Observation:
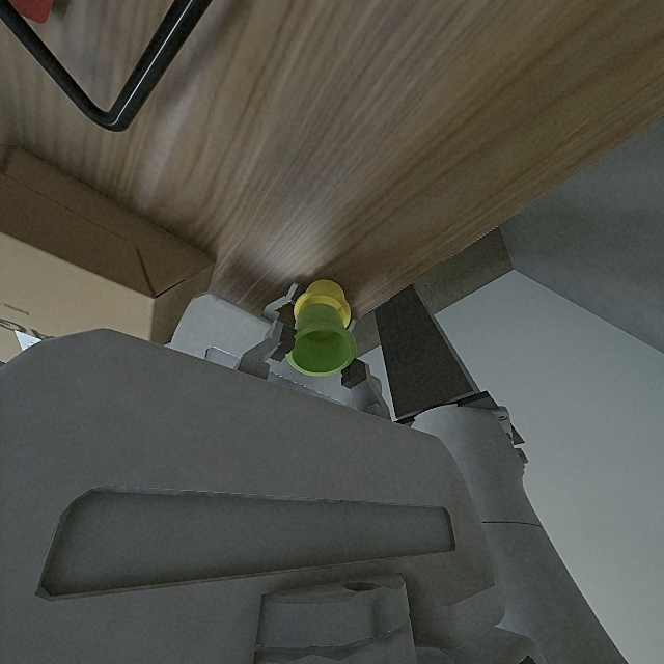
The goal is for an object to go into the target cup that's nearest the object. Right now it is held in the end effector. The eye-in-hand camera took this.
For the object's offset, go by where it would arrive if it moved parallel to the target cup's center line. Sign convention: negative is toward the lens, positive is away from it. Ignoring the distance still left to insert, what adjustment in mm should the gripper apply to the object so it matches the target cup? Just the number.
7.0
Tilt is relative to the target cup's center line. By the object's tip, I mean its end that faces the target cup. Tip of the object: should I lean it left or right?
Right.
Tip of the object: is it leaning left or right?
Left.
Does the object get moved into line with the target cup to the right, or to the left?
right
